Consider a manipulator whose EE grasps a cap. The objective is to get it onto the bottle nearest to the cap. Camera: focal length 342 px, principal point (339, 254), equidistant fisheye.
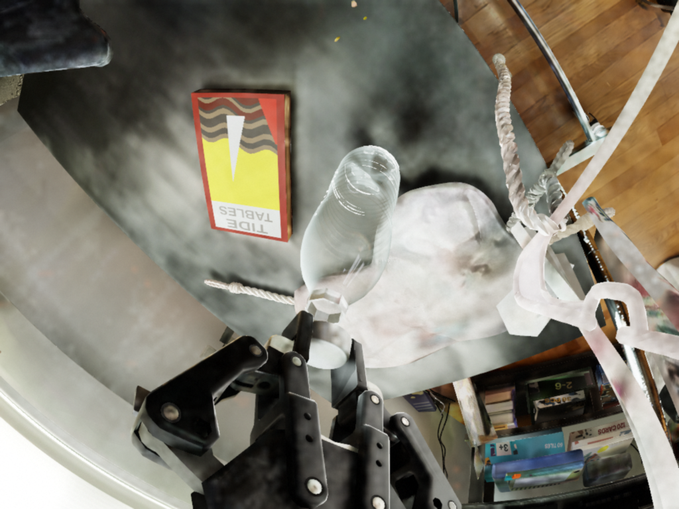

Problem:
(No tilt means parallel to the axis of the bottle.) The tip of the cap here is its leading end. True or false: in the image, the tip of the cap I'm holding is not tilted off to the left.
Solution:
False
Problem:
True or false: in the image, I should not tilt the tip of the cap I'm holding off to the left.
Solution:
True
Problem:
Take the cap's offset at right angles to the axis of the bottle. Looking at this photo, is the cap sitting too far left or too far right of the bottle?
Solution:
It's sitting too far right.
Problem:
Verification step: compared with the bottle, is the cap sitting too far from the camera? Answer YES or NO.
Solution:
NO
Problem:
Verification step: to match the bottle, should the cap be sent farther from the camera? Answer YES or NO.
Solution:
YES
